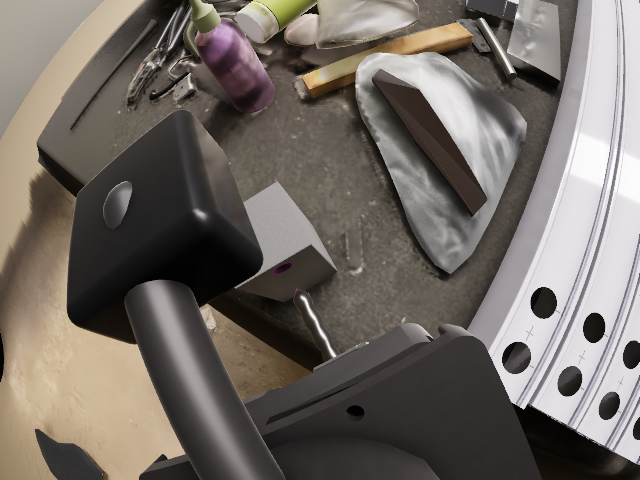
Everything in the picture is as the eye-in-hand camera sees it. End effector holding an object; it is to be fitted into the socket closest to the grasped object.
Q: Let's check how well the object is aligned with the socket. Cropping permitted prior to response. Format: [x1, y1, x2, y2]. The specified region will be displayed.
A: [240, 260, 360, 380]
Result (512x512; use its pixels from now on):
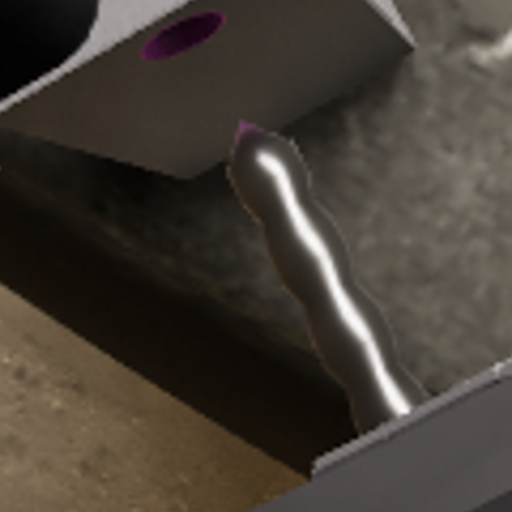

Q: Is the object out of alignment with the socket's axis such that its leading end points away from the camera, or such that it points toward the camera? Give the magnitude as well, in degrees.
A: Away, 1°

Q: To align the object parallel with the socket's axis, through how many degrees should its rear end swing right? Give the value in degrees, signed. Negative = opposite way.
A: 0
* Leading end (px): (240, 120)
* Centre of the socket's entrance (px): (183, 36)
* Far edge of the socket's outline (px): (189, 48)
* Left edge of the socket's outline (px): (143, 56)
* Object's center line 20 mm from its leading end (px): (308, 253)
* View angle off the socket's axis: 71°
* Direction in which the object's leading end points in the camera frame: [-0.46, -0.81, 0.36]
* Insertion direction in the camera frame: [-0.46, -0.82, 0.34]
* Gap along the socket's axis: 13.9 mm
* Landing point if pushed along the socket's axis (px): (195, 30)
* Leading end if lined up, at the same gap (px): (227, 126)
